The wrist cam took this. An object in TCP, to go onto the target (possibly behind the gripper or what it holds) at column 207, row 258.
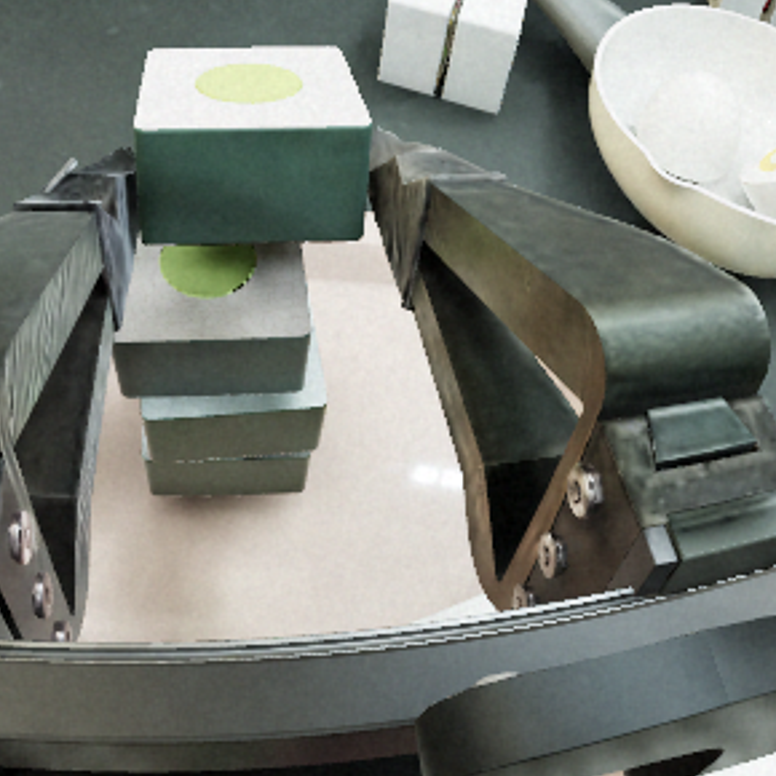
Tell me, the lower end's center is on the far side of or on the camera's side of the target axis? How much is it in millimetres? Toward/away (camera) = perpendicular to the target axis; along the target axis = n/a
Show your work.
Lower end at (248, 192), target at (207, 258)
Gap along the axis ≈ 14.6 mm
Pushed straight on, it lands at (247, 243)
Its miss has a component of 13.7 px away from the camera
Scale that way ≈ 4.04 px/mm
Offset = 13.7 / 4.04 = 3.4 mm
Final answer: Far side, 3.4 mm
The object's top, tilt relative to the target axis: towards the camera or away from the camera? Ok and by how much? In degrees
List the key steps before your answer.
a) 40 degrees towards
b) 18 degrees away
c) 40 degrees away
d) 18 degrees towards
If it were straight, the object would be seen about 43° from end-on
It's seen about 61° from end-on
Its top leans 61 - 43 = 18° away from the camera, so its lower end points towards the camera
Final answer: b
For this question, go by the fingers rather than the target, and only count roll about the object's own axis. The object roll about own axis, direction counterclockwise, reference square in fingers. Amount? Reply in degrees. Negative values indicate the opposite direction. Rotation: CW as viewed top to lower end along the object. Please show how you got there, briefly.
Across its lower end, its midline runs from (146, 193) to (349, 190)
Square in the fingers, that would run from (146, 194) to (348, 189)
So it's rolled about 1° clockwise
Final answer: -1
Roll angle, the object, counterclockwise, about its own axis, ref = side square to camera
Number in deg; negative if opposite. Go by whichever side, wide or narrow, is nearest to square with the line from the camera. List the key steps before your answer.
Across its lower end, its midline runs from (146, 193) to (349, 190)
Square to the camera, that would run from (147, 191) to (349, 192)
So it's rolled about 3° counterclockwise
Final answer: 3
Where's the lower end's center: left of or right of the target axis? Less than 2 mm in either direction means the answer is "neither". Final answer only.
Right
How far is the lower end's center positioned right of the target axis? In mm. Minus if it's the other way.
7.7
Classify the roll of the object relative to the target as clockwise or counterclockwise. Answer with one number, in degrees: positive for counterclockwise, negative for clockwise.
-1
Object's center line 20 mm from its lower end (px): (248, 88)
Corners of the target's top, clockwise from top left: (115, 189), (295, 184), (314, 335), (105, 342)
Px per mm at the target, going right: 5.3
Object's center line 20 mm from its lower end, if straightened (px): (249, 108)
